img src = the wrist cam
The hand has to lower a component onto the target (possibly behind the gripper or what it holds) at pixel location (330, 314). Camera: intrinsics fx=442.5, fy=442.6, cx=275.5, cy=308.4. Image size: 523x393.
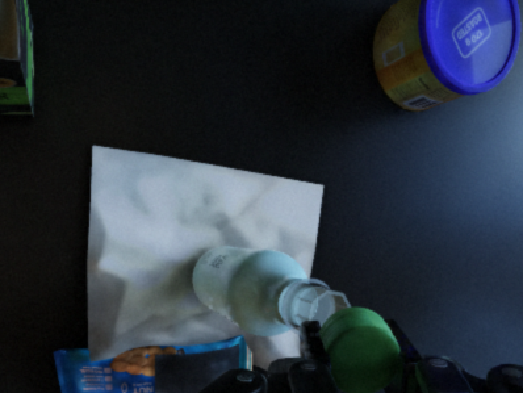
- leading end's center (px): [353, 340]
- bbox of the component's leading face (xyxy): [317, 306, 389, 373]
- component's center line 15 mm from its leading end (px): [361, 359]
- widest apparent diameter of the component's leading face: 73 px
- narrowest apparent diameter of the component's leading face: 66 px
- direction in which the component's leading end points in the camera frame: [-0.02, -0.32, 0.95]
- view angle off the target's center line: 32 degrees
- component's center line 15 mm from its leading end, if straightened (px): [378, 351]
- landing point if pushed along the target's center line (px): [319, 327]
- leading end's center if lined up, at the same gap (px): [365, 326]
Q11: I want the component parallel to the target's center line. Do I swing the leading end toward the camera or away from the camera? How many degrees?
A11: toward, 17 degrees
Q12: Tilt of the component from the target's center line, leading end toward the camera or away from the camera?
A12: away
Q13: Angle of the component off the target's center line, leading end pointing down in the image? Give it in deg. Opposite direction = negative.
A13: -17
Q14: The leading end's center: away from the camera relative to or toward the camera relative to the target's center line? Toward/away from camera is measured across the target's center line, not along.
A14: toward
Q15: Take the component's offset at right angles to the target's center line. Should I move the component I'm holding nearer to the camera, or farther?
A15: I should move it farther.
